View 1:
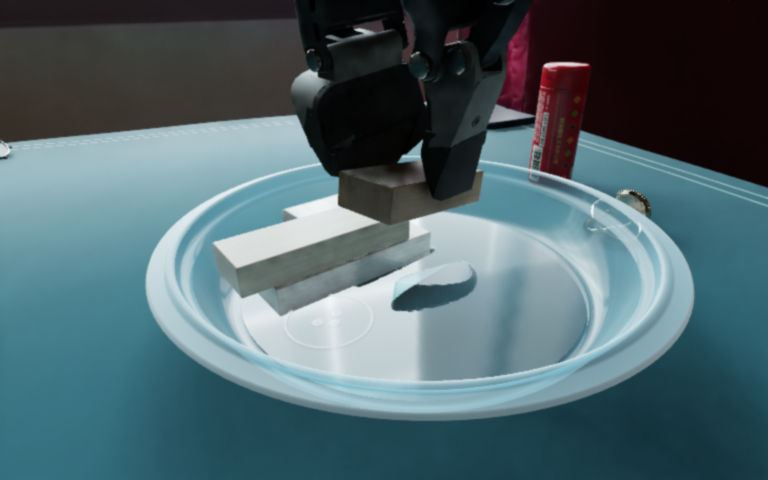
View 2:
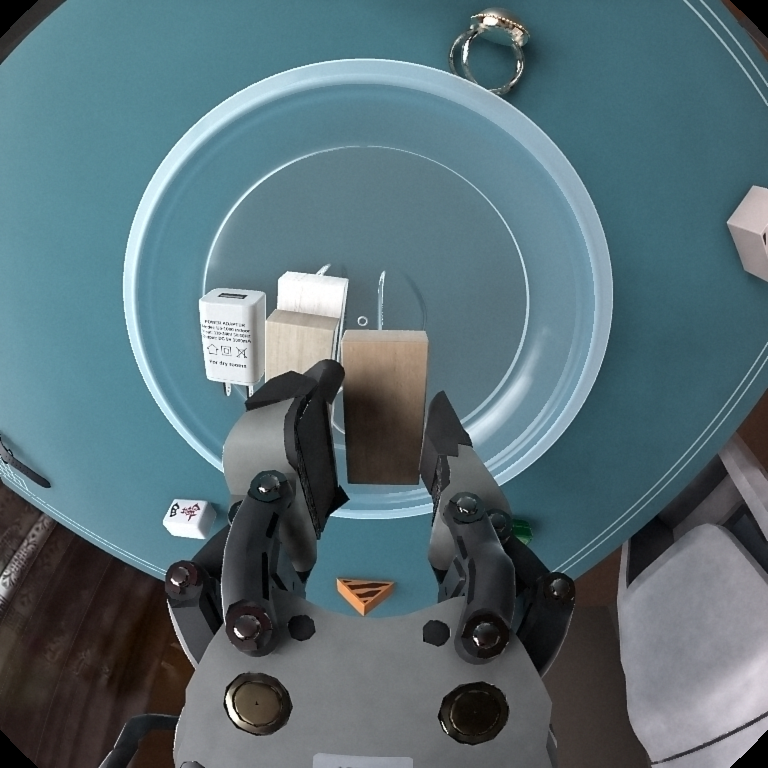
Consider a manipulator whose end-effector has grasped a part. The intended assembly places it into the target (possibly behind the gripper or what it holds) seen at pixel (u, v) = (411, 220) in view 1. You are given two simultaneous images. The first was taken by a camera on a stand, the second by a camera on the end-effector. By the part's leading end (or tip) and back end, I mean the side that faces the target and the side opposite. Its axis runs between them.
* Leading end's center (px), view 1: (412, 203)
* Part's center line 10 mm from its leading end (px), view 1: (414, 180)
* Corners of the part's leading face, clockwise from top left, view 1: (337, 205), (428, 187), (479, 201), (389, 226)
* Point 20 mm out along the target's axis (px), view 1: (411, 180)
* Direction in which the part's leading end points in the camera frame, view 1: [-0.08, 0.93, 0.36]
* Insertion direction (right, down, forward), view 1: [0.01, 0.89, 0.45]
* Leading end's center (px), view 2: (384, 403)
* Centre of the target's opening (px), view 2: (355, 352)
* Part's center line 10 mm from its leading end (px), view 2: (384, 415)
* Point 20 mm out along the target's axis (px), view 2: (350, 377)
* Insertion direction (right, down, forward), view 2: [0.02, -0.53, 0.85]
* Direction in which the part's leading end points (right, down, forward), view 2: [0.02, -0.41, 0.91]
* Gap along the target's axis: 16.0 mm
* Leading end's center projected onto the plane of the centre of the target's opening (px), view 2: (385, 381)
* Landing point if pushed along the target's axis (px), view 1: (411, 237)
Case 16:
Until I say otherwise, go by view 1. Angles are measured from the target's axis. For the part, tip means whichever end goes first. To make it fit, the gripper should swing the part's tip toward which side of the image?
Right
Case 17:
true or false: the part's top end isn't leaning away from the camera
false
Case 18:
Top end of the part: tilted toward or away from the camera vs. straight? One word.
away
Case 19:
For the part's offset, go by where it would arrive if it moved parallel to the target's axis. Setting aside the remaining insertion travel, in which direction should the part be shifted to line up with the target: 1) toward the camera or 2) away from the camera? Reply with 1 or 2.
2
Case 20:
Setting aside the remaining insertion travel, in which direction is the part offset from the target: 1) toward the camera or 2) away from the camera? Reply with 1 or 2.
1
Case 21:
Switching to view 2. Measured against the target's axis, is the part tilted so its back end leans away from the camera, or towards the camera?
Towards
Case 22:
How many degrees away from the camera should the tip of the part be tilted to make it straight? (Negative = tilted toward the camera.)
-8°
